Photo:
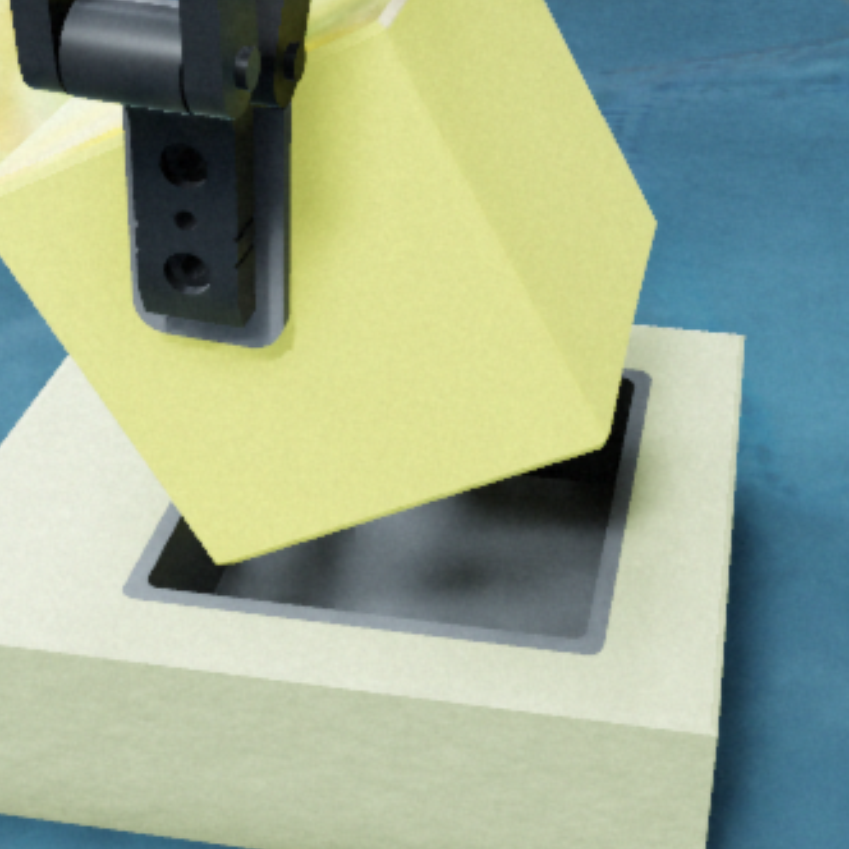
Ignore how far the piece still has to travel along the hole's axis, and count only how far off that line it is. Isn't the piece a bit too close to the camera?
Yes
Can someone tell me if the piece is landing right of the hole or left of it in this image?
It's landing right of it.
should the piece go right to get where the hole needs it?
no
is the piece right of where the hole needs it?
yes
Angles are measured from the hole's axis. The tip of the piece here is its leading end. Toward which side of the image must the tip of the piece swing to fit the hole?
Left
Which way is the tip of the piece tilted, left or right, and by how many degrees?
Right, 27 degrees
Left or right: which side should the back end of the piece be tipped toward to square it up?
Right
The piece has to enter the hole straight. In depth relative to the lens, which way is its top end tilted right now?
Away from the lens
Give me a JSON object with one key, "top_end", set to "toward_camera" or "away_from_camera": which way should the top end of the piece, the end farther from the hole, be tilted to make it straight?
{"top_end": "toward_camera"}
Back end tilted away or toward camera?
away
